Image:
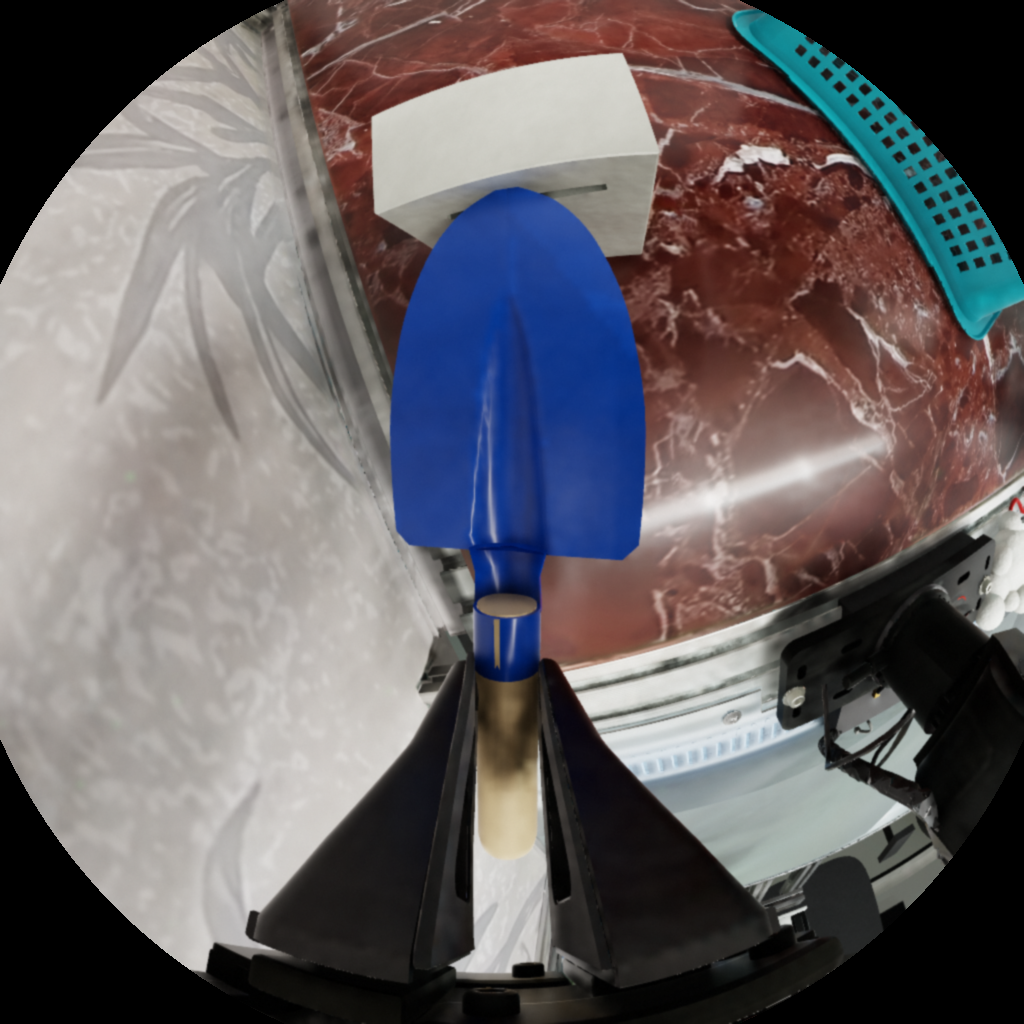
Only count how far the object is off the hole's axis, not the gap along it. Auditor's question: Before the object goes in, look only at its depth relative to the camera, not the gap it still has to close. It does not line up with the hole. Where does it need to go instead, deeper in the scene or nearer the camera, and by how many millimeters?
Deeper in the scene, 8.8 mm
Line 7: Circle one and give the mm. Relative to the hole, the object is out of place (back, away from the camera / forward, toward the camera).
Forward, toward the camera, 8.8 mm
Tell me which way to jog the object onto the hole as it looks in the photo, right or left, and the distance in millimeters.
Right, 4.5 millimeters
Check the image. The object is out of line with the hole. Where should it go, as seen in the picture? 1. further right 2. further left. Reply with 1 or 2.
1
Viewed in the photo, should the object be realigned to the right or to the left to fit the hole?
Right
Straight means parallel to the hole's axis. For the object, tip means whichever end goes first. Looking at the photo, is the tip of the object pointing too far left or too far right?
It's pointing too far right.
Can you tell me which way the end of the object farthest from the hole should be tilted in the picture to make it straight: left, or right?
Right
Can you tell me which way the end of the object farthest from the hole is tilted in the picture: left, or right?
Left
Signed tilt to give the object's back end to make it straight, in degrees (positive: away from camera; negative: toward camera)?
+7°
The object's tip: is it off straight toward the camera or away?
Away, by 7°.
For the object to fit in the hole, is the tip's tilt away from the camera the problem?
Yes
